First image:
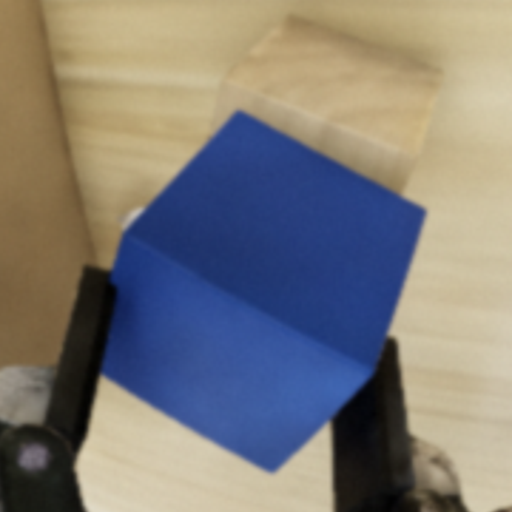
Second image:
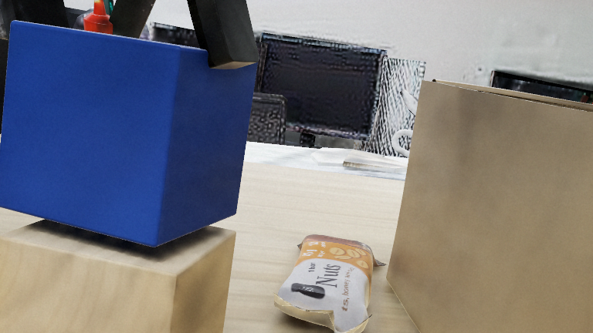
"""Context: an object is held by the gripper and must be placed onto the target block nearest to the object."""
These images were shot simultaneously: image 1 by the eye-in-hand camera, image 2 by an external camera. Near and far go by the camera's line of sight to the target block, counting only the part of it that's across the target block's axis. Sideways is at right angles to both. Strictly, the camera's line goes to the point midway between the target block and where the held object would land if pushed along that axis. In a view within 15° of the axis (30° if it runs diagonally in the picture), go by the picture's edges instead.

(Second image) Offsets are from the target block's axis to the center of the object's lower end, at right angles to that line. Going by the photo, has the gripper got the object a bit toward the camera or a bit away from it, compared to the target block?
A bit away from the camera, 6.5 mm.
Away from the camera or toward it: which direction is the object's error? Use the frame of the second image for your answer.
Away from the camera.
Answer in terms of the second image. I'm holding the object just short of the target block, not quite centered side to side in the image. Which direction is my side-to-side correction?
Rightward.
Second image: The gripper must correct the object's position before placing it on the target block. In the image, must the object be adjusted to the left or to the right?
To the right
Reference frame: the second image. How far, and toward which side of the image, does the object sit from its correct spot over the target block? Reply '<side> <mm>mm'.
left 1.6mm
